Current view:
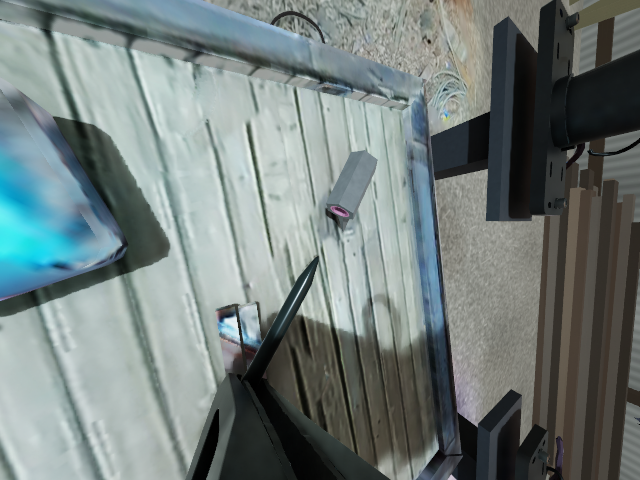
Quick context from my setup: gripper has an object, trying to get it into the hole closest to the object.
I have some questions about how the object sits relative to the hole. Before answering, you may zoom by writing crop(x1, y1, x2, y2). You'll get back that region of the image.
crop(280, 160, 420, 300)
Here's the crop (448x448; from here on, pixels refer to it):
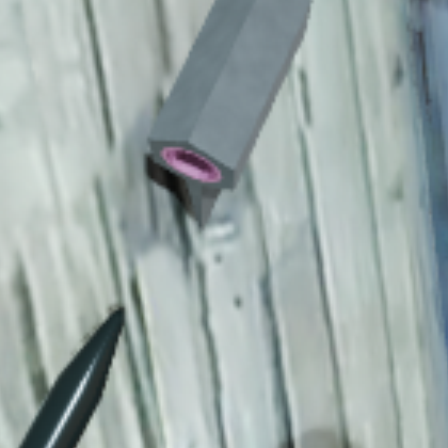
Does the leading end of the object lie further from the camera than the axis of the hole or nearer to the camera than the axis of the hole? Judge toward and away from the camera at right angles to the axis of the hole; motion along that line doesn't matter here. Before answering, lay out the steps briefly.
Leading end at (123, 305), hole at (191, 165)
Gap along the axis ≈ 26.2 mm
Pushed straight in, it lands at (193, 158)
Its miss has a component of 6.9 px nearer to the camera
Scale that way ≈ 2.23 px/mm
Offset = 6.9 / 2.23 = 3.1 mm
Final answer: nearer
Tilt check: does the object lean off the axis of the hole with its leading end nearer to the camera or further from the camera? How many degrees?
4° nearer
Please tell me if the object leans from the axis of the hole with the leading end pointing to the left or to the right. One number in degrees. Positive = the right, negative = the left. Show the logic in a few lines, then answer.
Leading end at (123, 305)
20 mm back along its center line: (59, 423)
If it were straight, that would be at (65, 428)
The difference has a component of 7.2 px to the left
At about 6.75 px/mm, that's 7.2 / 6.75 = 1.1 mm
Its tail end leans asin(1.1 / 20) = 3° that way, so its leading end points to the right
Final answer: +3
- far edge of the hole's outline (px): (187, 174)
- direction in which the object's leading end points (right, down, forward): [0.48, -0.87, 0.11]
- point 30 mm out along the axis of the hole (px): (113, 329)
